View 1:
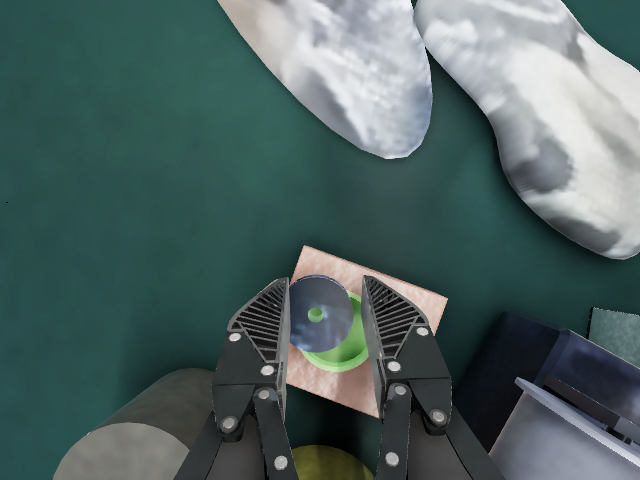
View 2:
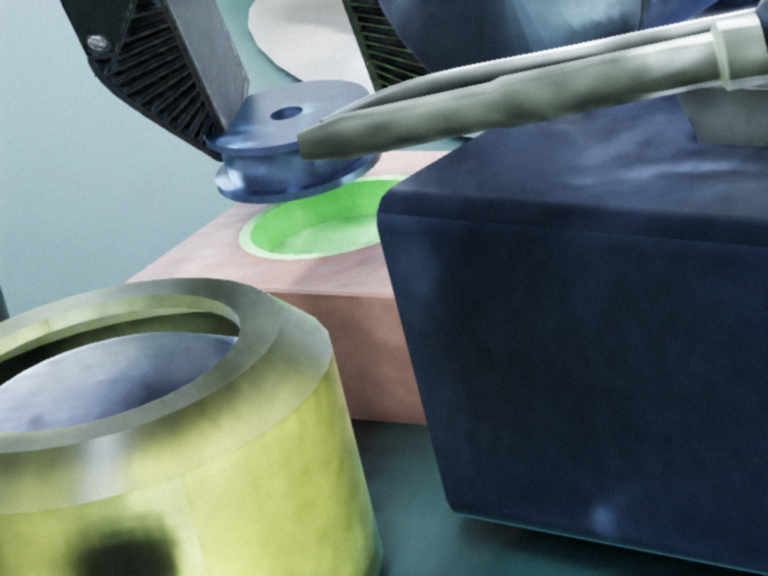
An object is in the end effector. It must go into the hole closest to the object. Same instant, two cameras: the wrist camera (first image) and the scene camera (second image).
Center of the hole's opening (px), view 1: [336, 330]
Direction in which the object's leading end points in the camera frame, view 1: [0.02, -0.02, 1.00]
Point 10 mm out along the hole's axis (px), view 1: [336, 334]
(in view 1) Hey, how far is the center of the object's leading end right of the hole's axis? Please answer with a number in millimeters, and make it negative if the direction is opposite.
-12
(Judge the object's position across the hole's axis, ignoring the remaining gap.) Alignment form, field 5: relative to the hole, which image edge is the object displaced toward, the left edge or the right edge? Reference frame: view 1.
Left edge
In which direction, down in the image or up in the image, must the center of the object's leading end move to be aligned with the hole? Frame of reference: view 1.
Down
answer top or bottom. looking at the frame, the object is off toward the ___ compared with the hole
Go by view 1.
top
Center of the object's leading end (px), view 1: [316, 309]
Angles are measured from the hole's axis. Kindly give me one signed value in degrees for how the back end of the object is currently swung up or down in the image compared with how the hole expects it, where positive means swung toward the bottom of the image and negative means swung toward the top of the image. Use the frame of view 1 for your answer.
+2.1°
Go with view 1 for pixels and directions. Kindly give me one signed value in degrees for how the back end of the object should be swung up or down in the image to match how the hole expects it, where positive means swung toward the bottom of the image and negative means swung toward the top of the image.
-2.1°
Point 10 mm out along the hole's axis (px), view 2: [330, 176]
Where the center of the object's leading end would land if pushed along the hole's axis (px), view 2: [307, 199]
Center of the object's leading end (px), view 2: [299, 167]
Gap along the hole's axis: 8 mm
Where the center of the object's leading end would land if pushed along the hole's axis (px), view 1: [316, 307]
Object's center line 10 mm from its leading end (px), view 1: [315, 313]
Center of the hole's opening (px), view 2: [339, 216]
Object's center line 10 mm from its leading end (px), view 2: [290, 129]
